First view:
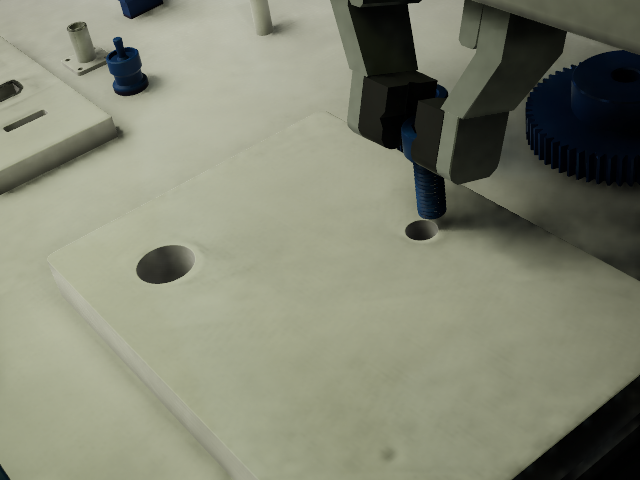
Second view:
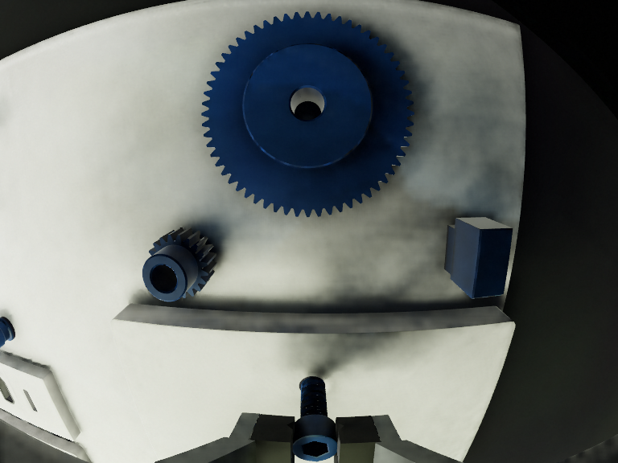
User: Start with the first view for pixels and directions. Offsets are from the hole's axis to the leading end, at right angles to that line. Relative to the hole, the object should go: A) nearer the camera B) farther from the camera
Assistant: A
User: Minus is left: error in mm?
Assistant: 3.4 mm
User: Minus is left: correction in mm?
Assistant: -3.4 mm
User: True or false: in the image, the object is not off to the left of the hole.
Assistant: True
